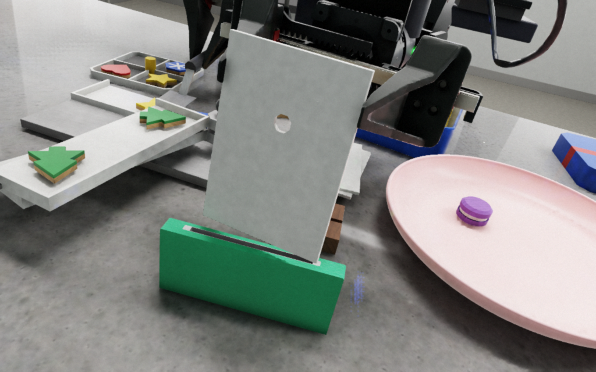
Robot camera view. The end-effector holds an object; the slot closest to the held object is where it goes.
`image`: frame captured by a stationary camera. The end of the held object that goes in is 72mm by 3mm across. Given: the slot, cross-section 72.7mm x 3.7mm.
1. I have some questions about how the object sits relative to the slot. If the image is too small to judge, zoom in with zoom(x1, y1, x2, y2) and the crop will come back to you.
zoom(90, 0, 410, 320)
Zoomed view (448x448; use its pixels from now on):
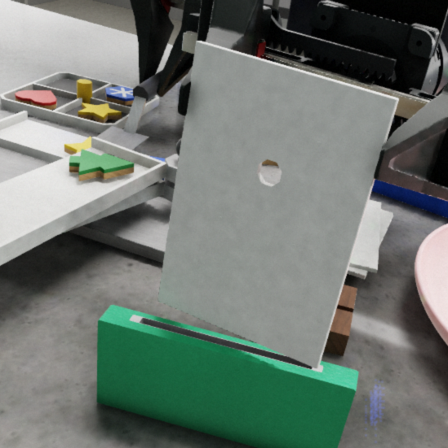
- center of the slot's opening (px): [225, 343]
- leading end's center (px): [235, 332]
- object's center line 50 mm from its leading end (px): [260, 218]
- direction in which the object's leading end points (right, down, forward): [-0.22, 0.88, 0.42]
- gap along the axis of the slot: 7 mm
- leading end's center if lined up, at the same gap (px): [227, 329]
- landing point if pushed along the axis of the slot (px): [233, 345]

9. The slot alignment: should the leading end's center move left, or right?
left

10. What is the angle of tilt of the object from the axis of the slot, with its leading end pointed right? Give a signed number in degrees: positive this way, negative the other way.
-2.5

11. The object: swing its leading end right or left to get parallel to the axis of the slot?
right

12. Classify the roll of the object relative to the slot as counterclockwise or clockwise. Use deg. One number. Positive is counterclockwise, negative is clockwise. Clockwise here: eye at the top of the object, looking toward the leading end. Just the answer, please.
-12.2

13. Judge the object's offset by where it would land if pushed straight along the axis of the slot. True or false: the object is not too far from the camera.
True

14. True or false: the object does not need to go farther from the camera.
False

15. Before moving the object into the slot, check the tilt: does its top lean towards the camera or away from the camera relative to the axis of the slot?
away

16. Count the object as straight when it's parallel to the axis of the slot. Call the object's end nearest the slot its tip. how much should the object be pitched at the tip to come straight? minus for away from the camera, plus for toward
-6.2°
